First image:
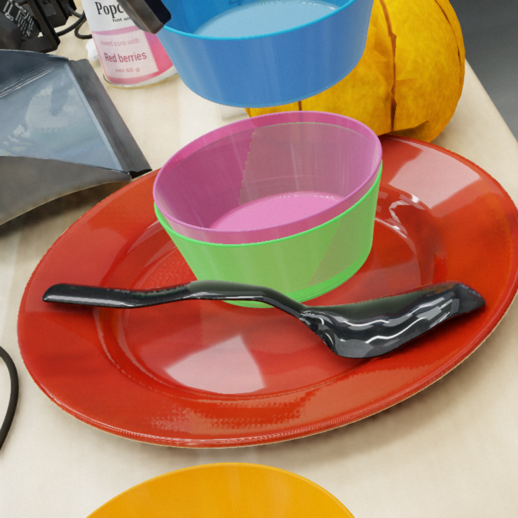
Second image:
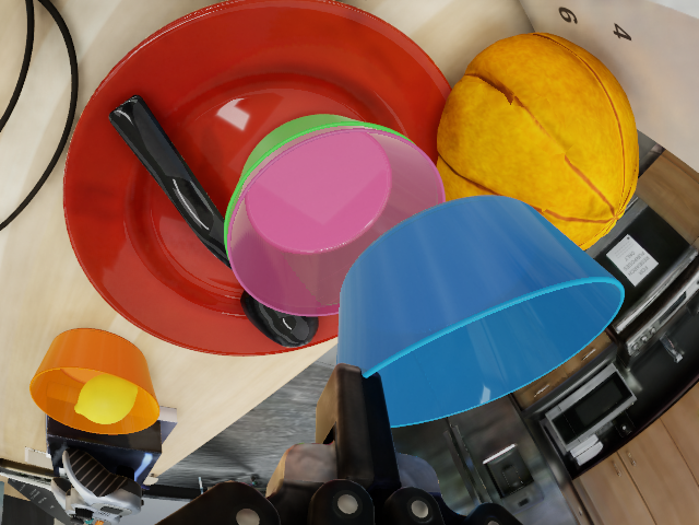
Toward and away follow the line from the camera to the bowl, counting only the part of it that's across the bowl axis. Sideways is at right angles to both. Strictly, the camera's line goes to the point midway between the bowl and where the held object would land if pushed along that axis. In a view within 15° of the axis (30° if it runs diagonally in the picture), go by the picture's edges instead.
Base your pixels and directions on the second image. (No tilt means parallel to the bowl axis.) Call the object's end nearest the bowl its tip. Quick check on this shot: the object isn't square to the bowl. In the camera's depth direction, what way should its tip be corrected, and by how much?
Away from the camera, 4°
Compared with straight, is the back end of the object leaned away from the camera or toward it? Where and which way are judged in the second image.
Away from the camera
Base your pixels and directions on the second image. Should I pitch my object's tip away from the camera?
Yes.
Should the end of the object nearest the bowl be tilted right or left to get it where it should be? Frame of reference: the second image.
left
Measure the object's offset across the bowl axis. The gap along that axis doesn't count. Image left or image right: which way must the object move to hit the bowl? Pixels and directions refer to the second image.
Image left
